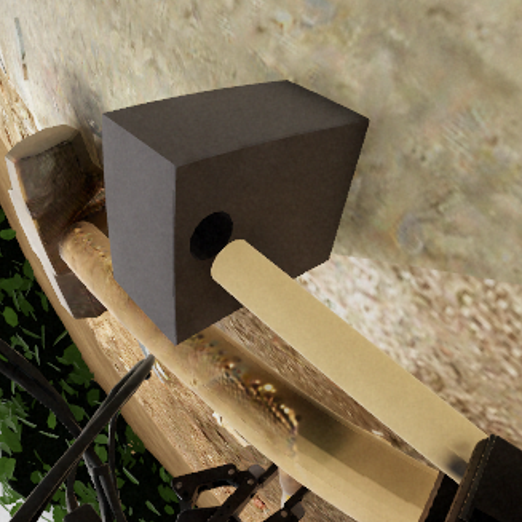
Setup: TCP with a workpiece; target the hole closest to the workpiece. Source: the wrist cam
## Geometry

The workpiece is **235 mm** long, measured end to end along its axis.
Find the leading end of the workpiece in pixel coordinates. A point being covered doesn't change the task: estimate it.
(225, 256)
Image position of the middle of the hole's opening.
(211, 236)
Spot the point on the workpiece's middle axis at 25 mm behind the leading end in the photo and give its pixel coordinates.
(291, 309)
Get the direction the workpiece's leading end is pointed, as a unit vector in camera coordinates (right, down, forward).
[-0.78, -0.62, 0.07]
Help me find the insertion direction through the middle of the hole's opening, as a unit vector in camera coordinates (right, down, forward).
[-0.75, -0.59, 0.30]
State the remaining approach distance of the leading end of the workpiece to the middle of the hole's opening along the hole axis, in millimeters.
3.1 mm
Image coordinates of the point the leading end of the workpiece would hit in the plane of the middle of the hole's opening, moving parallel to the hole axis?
(218, 250)
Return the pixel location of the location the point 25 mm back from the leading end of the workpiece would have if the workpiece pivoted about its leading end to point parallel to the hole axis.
(285, 306)
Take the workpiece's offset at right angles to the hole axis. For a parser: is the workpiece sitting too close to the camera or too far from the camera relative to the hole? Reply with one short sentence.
It is too far from the camera.
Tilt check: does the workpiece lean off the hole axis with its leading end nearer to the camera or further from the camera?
Nearer
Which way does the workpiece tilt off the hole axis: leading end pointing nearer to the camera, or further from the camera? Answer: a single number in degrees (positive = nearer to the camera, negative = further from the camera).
13
